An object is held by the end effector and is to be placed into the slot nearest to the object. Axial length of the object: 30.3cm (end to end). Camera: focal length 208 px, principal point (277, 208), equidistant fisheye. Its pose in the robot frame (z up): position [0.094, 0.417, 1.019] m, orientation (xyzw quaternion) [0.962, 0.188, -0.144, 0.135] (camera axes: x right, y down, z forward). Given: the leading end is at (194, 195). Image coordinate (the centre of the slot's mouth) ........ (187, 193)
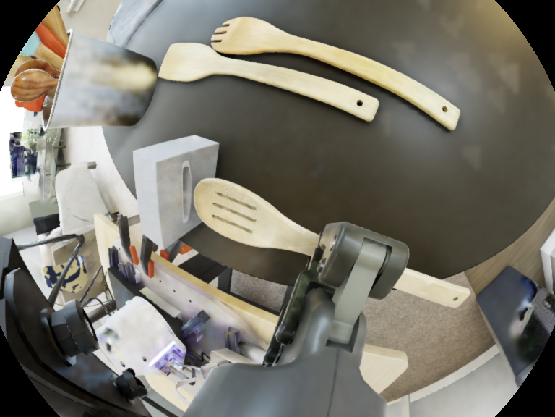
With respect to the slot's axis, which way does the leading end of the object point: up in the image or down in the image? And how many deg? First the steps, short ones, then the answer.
Leading end at (194, 195)
50 mm back along its center line: (237, 214)
If it were straight, that would be at (235, 217)
The difference has a component of 3.2 px up in the image
At about 1.12 px/mm, that's 3.2 / 1.12 = 2.9 mm
Its back end leans asin(2.9 / 50) = 3° that way, so its leading end points down in the image
=> 3° down

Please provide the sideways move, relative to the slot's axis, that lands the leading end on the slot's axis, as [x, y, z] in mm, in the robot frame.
[0.0, 1.3, 4.4]

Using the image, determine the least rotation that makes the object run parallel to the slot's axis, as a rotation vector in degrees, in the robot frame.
[0, -4, -2]

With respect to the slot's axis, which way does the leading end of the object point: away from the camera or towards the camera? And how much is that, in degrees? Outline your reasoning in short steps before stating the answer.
If it were straight, the object would be seen about 55° from end-on
It's seen about 57° from end-on
Its back end leans 57 - 55 = 2° away from the camera, so its leading end points towards the camera
=> 2° towards

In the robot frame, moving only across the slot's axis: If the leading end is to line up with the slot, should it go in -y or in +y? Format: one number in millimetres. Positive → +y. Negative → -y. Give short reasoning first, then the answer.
Move down in the image ≈ 0.8 mm, along [0.00, -0.90, 0.45]
Move away from the camera ≈ -4.5 mm, along [0.00, -0.45, -0.90]
y: 0.8 × -0.9 + -4.5 × -0.45 = 1.3 mm
=> 1.3

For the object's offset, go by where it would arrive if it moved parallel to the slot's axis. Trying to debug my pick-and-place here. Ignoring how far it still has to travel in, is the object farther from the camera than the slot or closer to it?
Farther

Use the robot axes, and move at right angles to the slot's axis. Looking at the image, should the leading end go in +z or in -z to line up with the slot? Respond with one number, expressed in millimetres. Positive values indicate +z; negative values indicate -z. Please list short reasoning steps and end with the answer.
Move down in the image ≈ 0.8 mm, along [0.00, -0.90, 0.45]
Move away from the camera ≈ -4.5 mm, along [0.00, -0.45, -0.90]
z: 0.8 × 0.45 + -4.5 × -0.9 = 4.4 mm
=> 4.4
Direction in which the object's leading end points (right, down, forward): [-0.92, -0.36, 0.17]
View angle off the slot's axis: 53°
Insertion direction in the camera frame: [-0.89, -0.40, 0.23]
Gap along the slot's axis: 6.0 mm
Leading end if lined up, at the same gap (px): (191, 195)
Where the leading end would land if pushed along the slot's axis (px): (189, 193)
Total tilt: 4°
